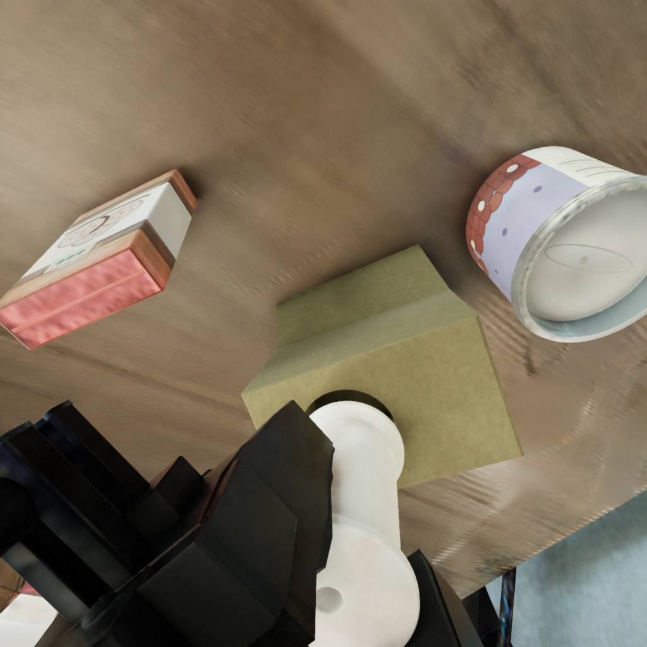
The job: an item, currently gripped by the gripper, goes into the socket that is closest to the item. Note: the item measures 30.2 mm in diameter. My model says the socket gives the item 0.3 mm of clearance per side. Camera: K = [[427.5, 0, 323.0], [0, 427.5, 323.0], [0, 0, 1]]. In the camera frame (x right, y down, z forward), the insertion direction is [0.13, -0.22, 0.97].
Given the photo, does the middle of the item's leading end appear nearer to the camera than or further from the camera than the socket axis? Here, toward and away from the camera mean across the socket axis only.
nearer
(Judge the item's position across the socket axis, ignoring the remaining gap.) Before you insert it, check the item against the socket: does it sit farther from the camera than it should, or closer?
Closer
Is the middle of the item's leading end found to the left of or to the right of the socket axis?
right
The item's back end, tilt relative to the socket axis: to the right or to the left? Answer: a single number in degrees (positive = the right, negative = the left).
0
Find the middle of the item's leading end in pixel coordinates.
[349, 450]
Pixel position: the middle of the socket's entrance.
[348, 435]
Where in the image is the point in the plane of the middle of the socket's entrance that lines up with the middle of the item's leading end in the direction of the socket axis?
[352, 428]
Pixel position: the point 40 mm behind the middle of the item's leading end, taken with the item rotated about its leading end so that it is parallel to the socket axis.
[334, 556]
